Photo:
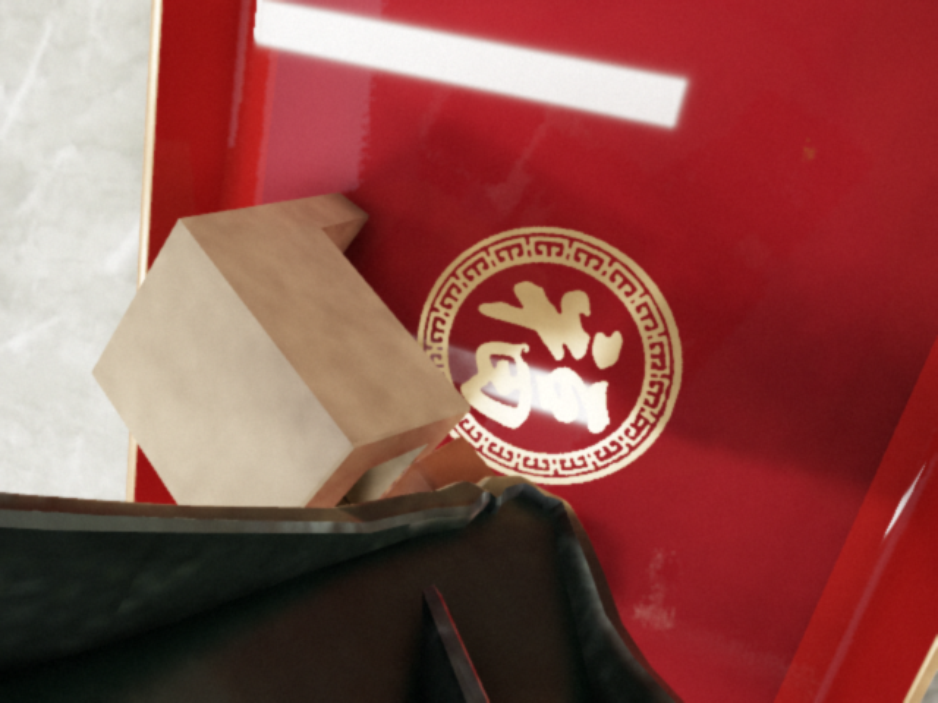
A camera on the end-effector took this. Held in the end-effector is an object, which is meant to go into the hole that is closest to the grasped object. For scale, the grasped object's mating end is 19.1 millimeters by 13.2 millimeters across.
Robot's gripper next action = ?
Tilt the object's rear end 4° away from the viewer, pivoting on its leading end. Shift the object 0.006 m to the left and 0.009 m away from the viewer. Then slide it straight in.
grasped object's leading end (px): (404, 479)
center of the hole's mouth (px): (365, 494)
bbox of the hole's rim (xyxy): [308, 444, 427, 538]
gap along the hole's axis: 0.004 m
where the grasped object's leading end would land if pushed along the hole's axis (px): (389, 459)
